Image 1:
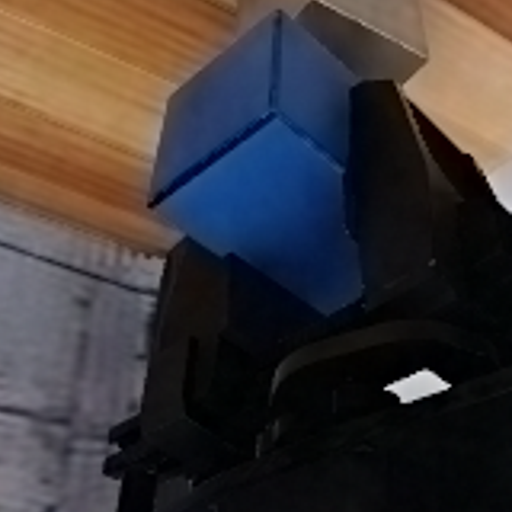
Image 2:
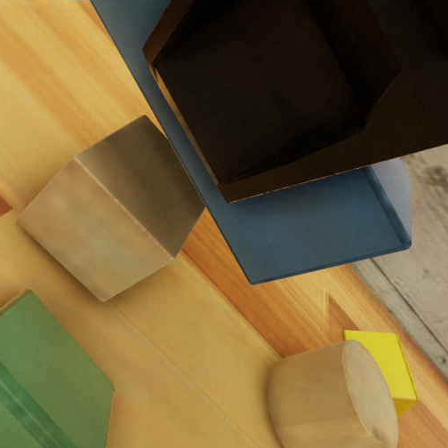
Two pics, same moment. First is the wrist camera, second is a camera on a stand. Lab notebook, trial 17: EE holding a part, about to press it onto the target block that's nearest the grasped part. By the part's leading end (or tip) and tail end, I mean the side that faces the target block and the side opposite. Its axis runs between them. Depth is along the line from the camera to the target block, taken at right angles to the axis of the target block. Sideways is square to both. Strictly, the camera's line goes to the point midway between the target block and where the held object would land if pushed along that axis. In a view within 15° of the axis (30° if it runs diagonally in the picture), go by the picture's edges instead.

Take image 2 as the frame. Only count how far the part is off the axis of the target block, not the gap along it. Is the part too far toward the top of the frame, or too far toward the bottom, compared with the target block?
Too far toward the top
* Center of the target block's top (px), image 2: (158, 177)

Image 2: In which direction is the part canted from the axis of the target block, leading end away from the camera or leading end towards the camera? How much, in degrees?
6° away

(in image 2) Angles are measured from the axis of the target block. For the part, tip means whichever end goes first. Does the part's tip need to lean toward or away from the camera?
It needs to lean toward the camera.

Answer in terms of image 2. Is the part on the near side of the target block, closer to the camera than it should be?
No

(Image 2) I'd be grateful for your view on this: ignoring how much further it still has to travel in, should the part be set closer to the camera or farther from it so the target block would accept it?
closer
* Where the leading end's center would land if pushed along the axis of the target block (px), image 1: (330, 80)
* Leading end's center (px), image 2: (208, 129)
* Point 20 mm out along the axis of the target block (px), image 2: (216, 129)

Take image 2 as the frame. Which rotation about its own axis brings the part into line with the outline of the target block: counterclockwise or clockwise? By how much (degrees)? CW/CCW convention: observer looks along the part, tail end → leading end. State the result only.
13° counterclockwise

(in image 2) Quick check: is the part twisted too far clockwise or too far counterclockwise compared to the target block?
clockwise
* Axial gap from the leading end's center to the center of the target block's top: 18.0 mm
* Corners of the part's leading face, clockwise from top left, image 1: (165, 96), (278, 3), (484, 194), (375, 257)
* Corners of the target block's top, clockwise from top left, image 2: (70, 154), (145, 111), (217, 191), (176, 262)
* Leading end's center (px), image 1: (334, 147)
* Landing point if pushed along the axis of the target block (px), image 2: (157, 171)
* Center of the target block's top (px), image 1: (330, 74)

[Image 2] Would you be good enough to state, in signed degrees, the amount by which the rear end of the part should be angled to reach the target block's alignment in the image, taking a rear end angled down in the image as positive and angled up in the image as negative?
-6°

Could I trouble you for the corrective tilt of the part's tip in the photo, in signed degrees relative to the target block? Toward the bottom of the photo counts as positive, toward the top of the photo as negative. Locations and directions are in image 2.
+6°
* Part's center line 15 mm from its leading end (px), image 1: (336, 203)
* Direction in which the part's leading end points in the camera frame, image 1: [0.04, -0.70, 0.71]
